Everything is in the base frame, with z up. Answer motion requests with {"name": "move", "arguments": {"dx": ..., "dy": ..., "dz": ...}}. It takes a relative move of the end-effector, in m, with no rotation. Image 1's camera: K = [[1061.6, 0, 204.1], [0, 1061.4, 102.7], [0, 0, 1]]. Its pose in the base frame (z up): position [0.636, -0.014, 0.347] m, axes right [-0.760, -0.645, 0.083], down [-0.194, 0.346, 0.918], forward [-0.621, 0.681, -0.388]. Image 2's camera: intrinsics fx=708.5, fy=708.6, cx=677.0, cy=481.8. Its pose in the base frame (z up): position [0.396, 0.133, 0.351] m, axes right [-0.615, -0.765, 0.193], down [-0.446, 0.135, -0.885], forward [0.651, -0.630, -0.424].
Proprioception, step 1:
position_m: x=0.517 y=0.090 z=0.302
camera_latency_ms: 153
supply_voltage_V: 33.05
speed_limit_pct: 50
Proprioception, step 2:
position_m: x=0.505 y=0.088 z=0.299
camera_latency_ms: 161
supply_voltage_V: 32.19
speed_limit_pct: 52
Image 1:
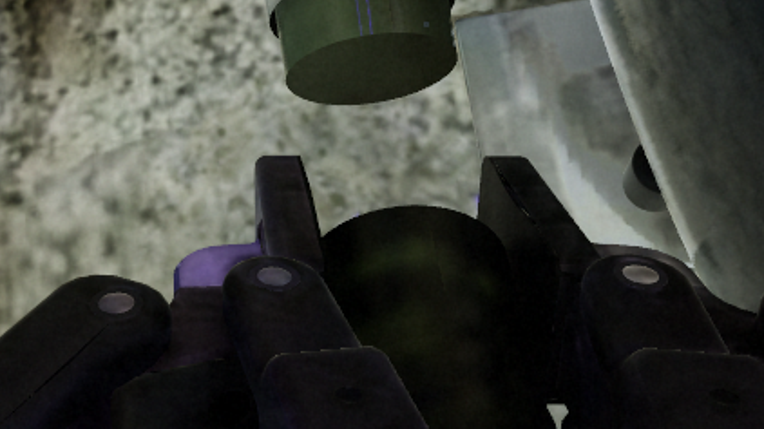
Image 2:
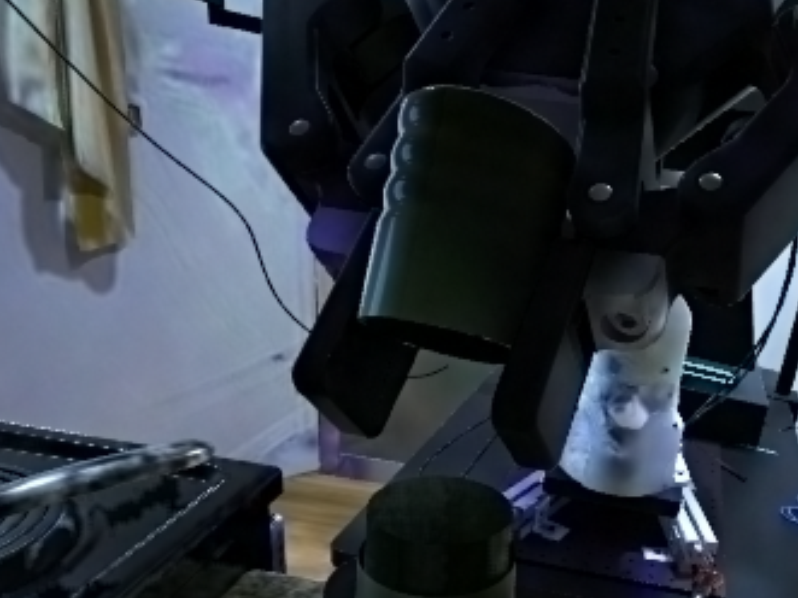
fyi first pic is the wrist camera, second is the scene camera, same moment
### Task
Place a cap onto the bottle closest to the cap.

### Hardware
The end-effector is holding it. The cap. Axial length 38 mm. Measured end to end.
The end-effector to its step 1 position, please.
{"name": "move", "arguments": {"dx": 0.012, "dy": 0.002, "dz": 0.003}}
